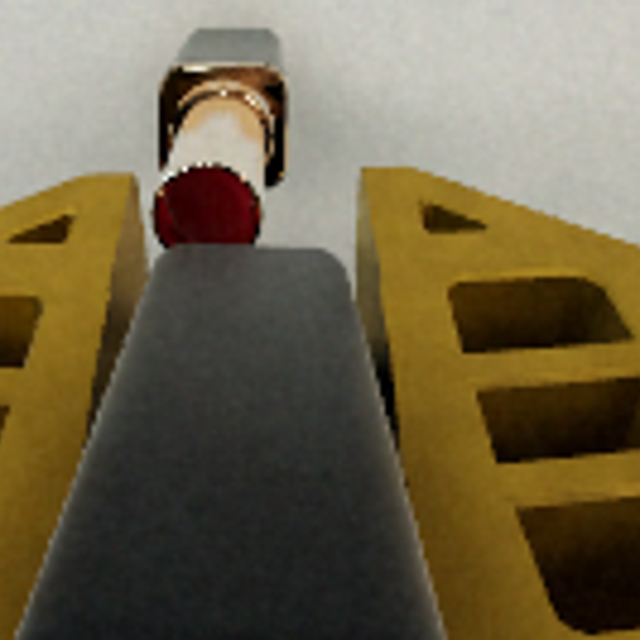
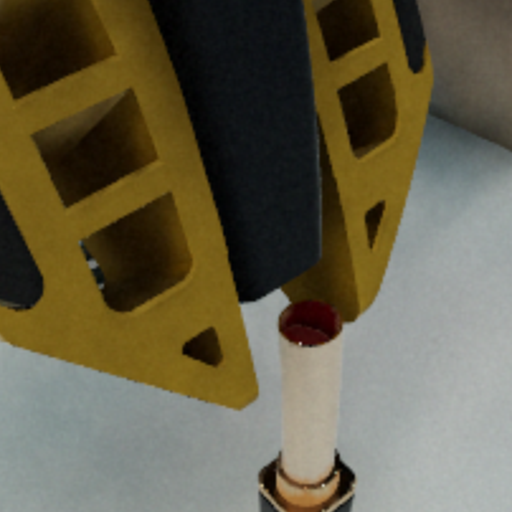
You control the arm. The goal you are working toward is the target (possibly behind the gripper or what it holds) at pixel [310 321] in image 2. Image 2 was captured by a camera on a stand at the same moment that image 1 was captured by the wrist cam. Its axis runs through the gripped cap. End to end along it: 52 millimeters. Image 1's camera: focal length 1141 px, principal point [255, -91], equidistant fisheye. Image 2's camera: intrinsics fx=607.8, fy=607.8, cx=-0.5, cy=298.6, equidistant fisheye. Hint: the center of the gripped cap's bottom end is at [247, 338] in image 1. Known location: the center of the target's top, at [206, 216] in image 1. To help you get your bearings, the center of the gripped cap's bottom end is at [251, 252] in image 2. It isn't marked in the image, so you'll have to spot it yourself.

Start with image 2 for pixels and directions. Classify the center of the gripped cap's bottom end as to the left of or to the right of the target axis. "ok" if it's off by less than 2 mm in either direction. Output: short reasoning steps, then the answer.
Leading end at [251, 252], target at [310, 321]
Gap along the axis ≈ 9.7 mm
Pushed straight on, it lands at [258, 309]
Its miss has a component of 51.4 px to the left
Scale that way ≈ 7.2 px/mm
Offset = 51.4 / 7.2 = 7.1 mm
Final answer: left
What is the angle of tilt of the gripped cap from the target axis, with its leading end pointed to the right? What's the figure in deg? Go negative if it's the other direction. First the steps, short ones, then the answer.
Leading end at [251, 252]
30 mm back along its center line: [217, 25]
If it were straight, that would be at [209, 24]
The difference has a component of 7.4 px to the right
At about 9.52 px/mm, that's 7.4 / 9.52 = 0.8 mm
Its tail end leans asin(0.8 / 30) = 2° that way, so its leading end points to the left
Final answer: -2
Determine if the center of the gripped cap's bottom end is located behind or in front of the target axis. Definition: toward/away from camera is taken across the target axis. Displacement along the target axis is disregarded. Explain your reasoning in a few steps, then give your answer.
Image 2: leading end at [251, 252], target at [310, 321]
Image 1: leading end at [247, 338], target at [206, 216]
Let g be the gap along the axis, d the offset away from image 2's camera, and s the offset to the right in image 2
s ≈ -7.1 mm
In image 2 it looks 8.9 mm out along the axis: 0.72 g + 0.69 d + 0.04 s = 8.9
In image 1 it looks 8.7 mm out along the axis: 0.27 g + 0.84 d - 0.47 s = 8.7
Solving: g = 9.6 mm, d = 3.3 mm
Final answer: behind
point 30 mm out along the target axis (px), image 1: [181, 352]
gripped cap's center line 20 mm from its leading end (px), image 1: [242, 447]
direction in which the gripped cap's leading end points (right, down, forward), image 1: [0.01, 0.04, 1.00]
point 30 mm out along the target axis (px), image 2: [294, 111]
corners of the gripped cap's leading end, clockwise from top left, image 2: [173, 252], [258, 205], [331, 254], [242, 310]
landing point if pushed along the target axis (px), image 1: [249, 296]
